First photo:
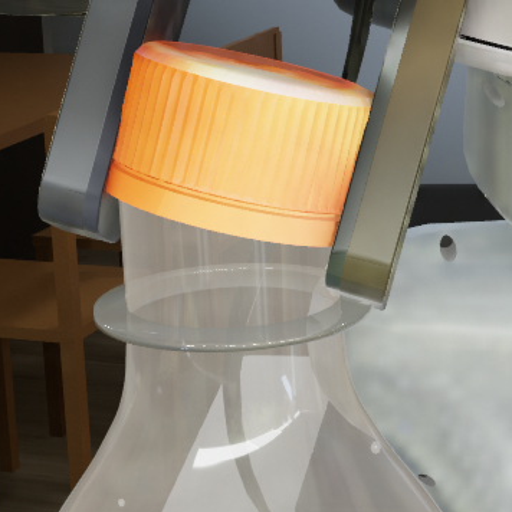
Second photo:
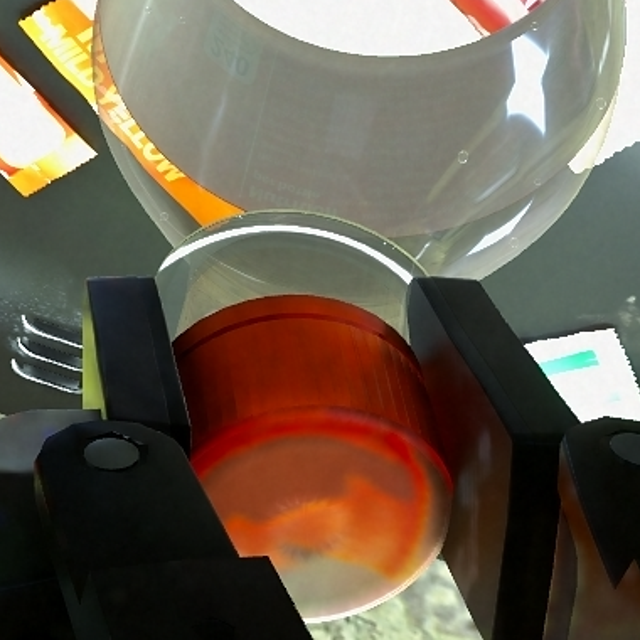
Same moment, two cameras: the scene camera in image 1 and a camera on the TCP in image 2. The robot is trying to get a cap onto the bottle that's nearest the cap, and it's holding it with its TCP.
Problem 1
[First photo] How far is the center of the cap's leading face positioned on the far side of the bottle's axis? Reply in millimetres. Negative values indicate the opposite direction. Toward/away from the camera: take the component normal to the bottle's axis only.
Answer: -0.4

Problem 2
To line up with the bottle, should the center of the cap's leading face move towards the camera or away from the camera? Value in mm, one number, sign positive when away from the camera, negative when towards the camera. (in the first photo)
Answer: 0.4

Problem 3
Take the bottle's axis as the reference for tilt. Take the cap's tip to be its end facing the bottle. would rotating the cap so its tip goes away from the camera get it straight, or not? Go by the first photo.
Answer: yes

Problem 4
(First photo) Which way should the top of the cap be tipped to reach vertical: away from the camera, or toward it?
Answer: toward

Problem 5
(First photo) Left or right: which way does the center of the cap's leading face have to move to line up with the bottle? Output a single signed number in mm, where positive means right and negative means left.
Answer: 0.2
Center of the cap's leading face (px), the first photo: (227, 210)
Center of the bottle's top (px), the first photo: (233, 296)
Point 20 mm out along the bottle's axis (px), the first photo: (225, 128)
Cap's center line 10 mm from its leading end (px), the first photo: (246, 126)
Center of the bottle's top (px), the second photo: (295, 336)
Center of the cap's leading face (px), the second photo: (282, 407)
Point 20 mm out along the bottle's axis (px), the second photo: (271, 475)
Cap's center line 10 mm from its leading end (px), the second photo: (295, 475)
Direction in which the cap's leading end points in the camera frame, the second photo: [0.01, -0.53, 0.85]
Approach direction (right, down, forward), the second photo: [0.25, -0.60, 0.76]
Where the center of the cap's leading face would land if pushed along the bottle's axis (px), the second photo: (294, 338)
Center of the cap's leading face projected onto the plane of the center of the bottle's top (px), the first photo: (231, 297)
